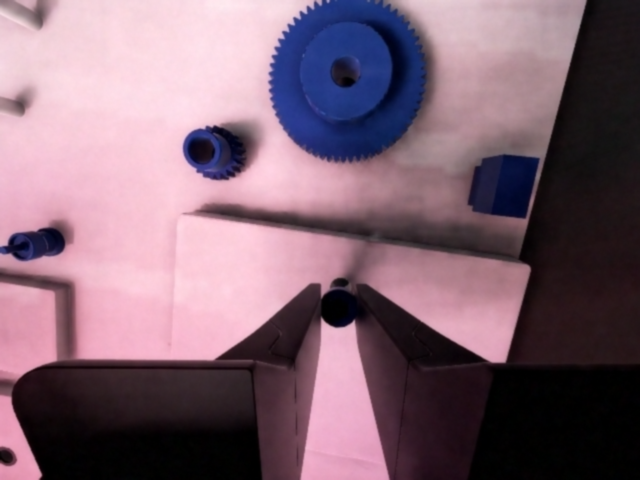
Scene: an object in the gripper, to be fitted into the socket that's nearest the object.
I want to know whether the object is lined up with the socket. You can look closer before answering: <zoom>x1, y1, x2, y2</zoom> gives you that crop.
<zoom>290, 260, 390, 360</zoom>
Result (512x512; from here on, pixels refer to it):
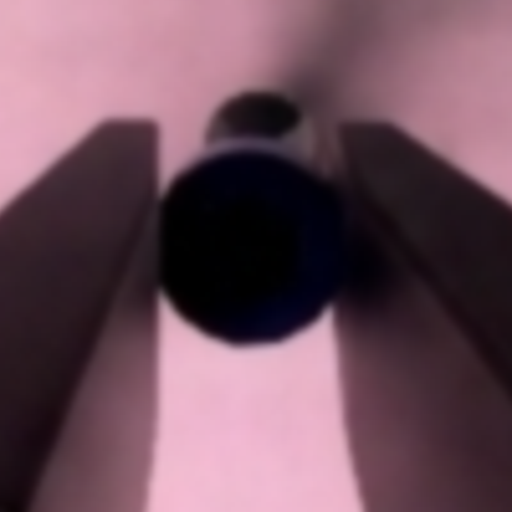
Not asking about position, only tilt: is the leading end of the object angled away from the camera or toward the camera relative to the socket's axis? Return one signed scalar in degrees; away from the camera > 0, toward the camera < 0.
12
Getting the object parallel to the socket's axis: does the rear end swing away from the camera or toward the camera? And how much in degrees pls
Away, 12°
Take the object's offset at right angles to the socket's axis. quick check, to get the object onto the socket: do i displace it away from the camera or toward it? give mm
toward the camera, 2.5 mm
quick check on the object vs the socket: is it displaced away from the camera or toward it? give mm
away from the camera, 2.5 mm
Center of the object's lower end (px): [253, 179]
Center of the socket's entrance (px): [259, 143]
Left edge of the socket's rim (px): [205, 140]
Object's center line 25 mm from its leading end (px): [251, 234]
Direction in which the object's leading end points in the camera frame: [0.07, 0.04, 1.00]
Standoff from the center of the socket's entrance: 1.9 mm
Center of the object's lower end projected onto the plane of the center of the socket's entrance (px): [253, 171]
